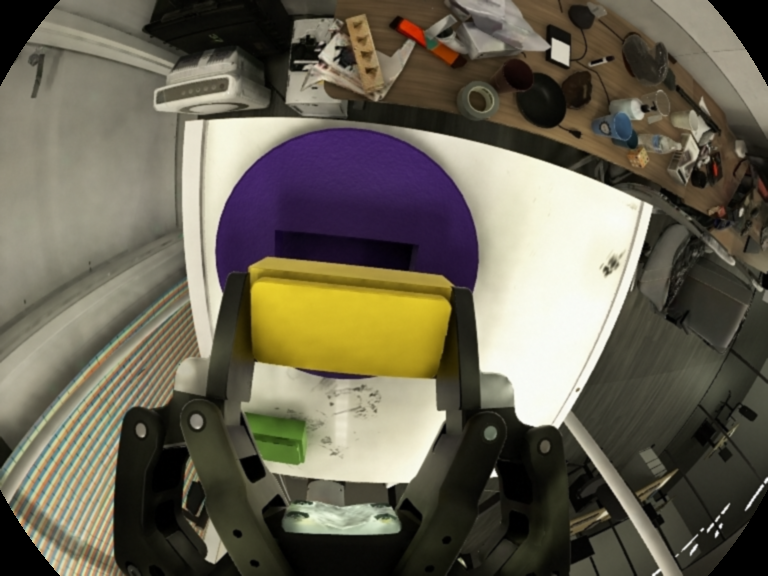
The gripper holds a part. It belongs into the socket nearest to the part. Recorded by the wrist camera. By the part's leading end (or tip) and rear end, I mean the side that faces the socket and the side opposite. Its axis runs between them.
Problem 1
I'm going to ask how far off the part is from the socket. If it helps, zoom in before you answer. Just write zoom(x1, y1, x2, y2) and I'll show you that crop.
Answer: zoom(260, 160, 560, 460)
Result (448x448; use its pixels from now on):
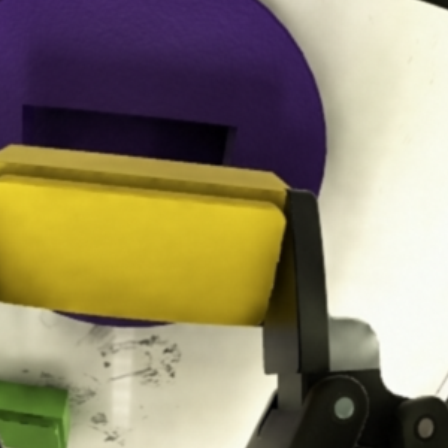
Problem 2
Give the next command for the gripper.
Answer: Swing the part's rear end 9° further from the camera, pivoting on its leading end. Move the part 5 mm to the left. Then guide it straight in.
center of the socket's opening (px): [124, 167]
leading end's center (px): [135, 221]
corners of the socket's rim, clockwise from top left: [22, 104], [237, 126], [219, 226], [22, 206]
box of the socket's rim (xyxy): [22, 104, 237, 226]
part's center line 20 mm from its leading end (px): [131, 253]
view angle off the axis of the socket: 21°
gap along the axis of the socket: 35 mm
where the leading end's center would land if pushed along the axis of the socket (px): [140, 170]
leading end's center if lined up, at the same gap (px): [113, 218]
